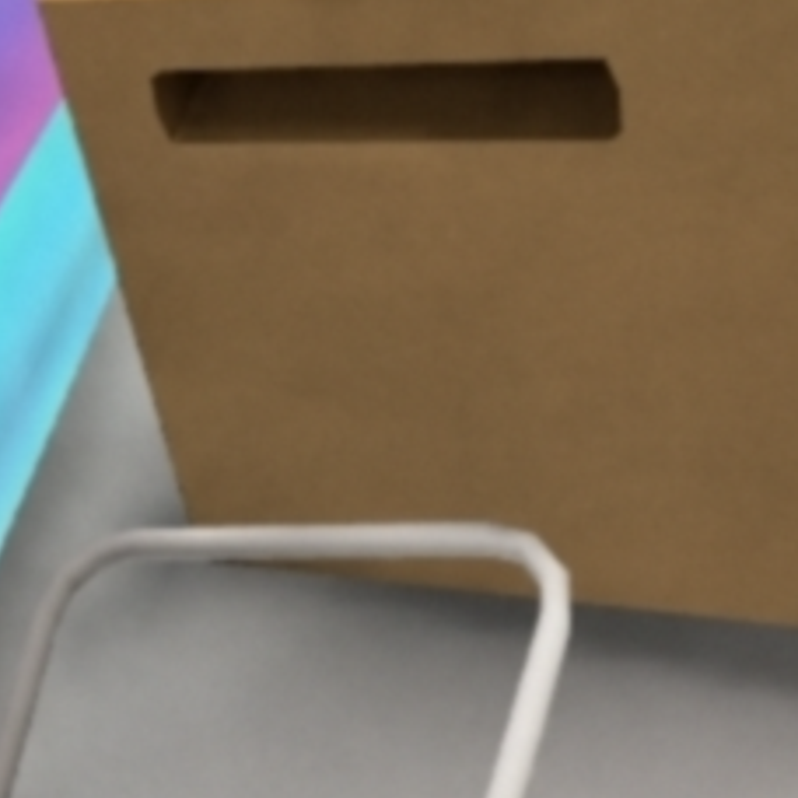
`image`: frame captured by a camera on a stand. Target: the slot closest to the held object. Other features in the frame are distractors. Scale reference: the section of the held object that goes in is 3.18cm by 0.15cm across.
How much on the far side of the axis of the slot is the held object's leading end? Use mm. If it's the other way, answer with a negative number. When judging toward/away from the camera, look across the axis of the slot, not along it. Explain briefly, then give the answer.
Leading end at [305, 529], slot at [373, 103]
Gap along the axis ≈ 33.0 mm
Pushed straight in, it lands at [392, 164]
Its miss has a component of 51.5 px to the far side
Scale that way ≈ 10.23 px/mm
Offset = 51.5 / 10.23 = 5.0 mm
Answer: 5.0

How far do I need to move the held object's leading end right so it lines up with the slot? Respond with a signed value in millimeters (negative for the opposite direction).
-2.6

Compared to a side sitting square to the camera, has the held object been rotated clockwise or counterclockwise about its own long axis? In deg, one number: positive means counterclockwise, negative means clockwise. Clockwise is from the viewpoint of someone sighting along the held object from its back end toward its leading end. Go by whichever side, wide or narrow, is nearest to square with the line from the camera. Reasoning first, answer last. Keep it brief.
Across its leading end, its midline runs from [101, 533] to [540, 525]
Square to the camera, that would run from [86, 433] to [544, 634]
So it's rolled about 32° counterclockwise
Answer: 32

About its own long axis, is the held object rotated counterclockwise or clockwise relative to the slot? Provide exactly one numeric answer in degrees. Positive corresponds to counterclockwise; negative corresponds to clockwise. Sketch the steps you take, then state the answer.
Across its leading end, its midline runs from [101, 533] to [540, 525]
Matched to the slot, that would run from [90, 503] to [549, 559]
So it's rolled about 9° counterclockwise
Answer: 9

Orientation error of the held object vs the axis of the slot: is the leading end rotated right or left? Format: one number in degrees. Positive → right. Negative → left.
2

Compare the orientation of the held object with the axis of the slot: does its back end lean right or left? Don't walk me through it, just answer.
left

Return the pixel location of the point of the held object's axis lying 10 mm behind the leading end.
[258, 696]

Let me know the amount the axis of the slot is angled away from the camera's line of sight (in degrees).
37°

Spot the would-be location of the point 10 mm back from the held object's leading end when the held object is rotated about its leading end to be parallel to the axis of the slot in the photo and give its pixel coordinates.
[263, 702]

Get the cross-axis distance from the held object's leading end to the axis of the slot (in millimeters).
5.7 mm
